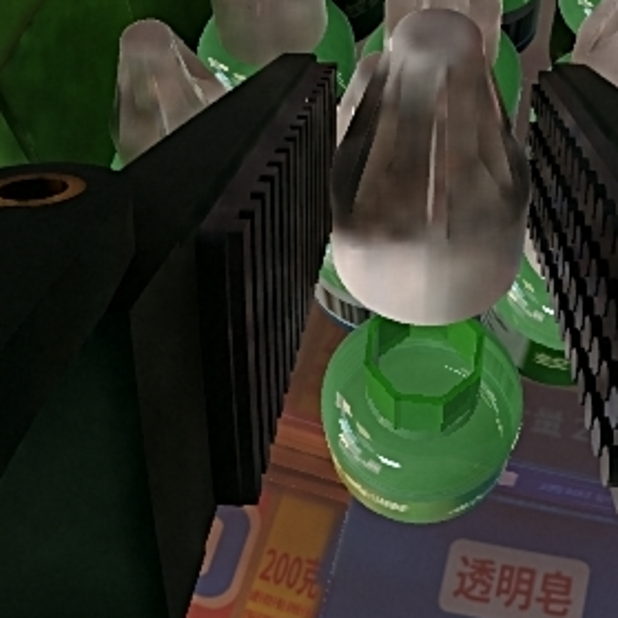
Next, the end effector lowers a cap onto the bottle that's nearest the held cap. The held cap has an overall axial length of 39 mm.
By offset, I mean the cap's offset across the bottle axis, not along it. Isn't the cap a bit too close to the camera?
No
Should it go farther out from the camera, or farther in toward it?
Farther in toward the camera, 2.2 mm.
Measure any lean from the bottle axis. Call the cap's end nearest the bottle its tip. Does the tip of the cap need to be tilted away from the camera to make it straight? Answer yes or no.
yes
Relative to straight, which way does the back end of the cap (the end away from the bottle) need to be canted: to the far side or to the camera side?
Camera side
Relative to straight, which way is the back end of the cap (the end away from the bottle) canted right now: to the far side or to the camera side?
Far side
